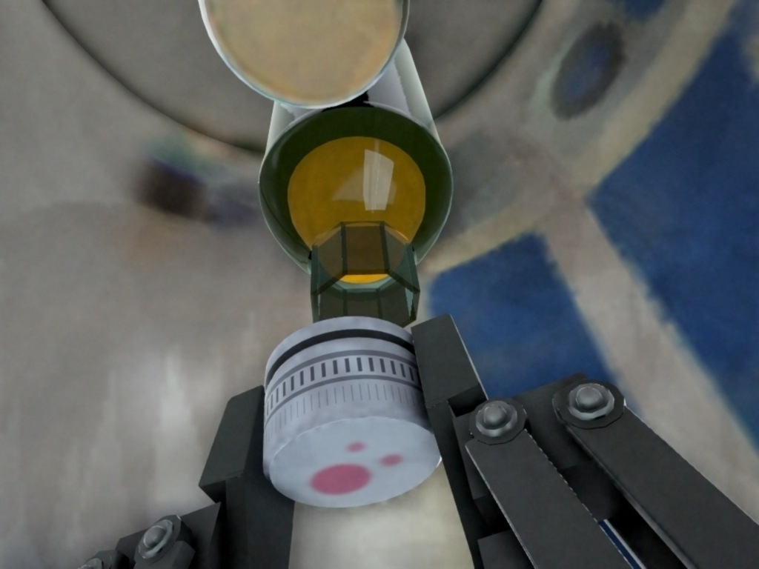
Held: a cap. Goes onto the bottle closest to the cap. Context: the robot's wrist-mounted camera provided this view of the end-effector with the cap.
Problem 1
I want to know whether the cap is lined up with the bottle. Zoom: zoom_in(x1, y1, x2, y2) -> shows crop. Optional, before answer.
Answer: zoom_in(160, 219, 510, 569)
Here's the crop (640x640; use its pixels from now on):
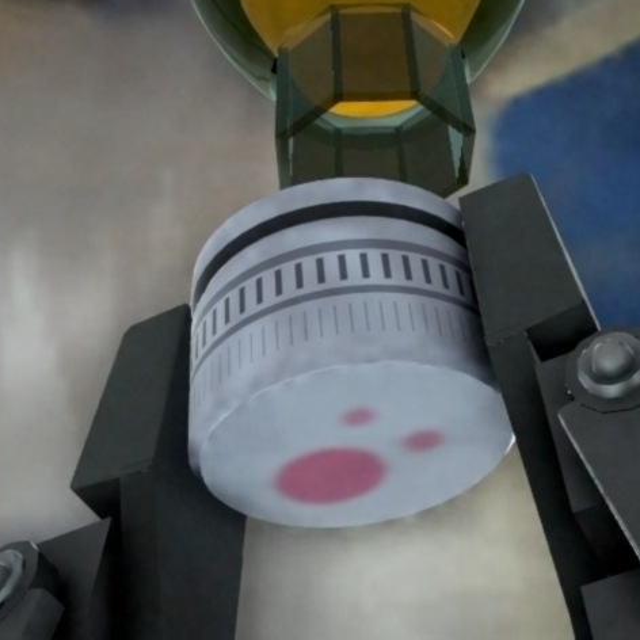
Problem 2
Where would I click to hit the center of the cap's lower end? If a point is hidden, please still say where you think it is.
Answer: (341, 281)
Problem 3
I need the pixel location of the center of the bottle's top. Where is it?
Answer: (376, 162)
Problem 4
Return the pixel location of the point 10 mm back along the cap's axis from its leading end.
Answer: (350, 367)
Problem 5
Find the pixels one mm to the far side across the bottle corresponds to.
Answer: 5.8
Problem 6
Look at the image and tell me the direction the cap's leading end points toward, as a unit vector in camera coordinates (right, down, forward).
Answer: [-0.14, -0.65, 0.75]
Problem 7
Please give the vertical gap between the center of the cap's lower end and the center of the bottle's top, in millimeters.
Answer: 15.7 mm
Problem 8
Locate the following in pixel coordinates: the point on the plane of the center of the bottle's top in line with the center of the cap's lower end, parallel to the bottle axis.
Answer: (338, 163)
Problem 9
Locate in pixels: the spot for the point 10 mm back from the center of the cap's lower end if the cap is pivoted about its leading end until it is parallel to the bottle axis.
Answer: (343, 373)
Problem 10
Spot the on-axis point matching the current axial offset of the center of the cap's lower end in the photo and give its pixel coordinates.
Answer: (383, 280)
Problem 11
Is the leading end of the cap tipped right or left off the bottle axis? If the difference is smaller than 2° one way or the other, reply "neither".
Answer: Left
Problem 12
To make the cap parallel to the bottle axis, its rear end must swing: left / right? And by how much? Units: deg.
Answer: Left, 4.1°
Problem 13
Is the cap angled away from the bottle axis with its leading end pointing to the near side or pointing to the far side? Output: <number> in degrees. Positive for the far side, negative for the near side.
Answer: 5.3
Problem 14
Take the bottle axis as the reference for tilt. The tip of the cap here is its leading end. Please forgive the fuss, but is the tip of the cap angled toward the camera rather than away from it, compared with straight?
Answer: No
